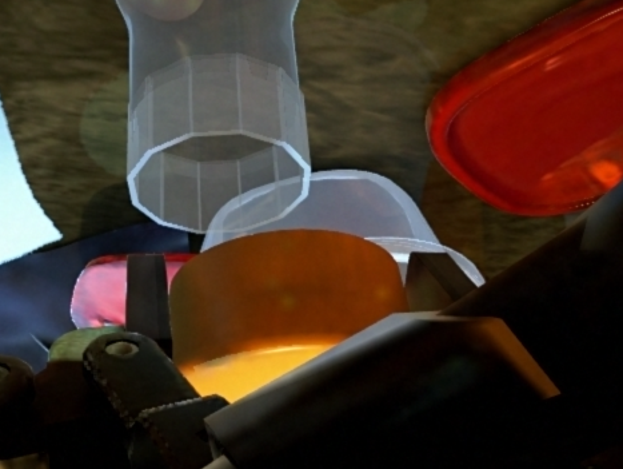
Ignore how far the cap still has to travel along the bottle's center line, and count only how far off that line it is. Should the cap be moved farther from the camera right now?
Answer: Yes
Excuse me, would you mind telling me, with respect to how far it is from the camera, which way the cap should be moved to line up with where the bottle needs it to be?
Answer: Farther from the camera
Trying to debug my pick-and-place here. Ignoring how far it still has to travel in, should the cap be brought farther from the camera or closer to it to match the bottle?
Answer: Farther
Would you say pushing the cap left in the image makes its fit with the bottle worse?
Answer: No
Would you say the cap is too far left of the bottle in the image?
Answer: No
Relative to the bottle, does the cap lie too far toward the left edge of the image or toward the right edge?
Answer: It lies too far toward the right edge.
